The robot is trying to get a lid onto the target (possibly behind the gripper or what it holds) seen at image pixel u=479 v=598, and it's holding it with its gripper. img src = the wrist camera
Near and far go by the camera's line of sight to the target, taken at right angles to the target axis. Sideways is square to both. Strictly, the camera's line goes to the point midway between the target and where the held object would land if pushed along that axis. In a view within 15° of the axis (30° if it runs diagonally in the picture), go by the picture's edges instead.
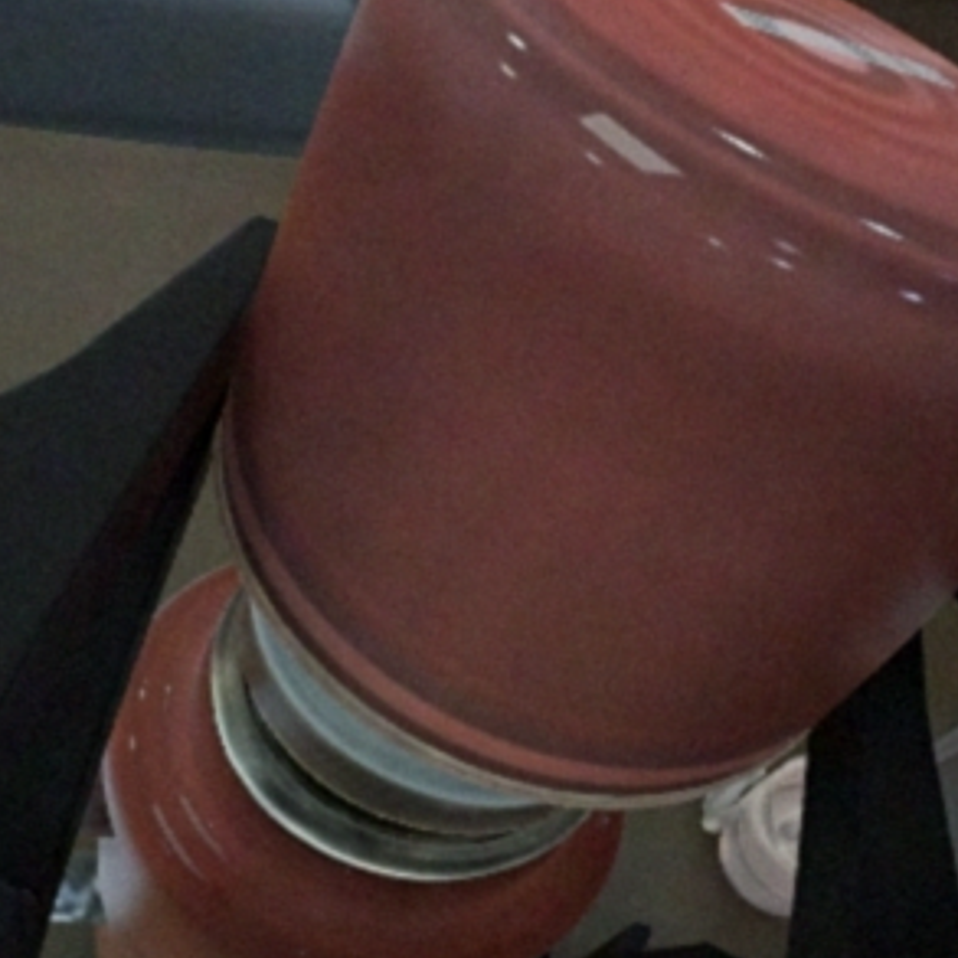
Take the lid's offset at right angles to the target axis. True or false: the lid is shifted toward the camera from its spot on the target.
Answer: True
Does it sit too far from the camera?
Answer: No.
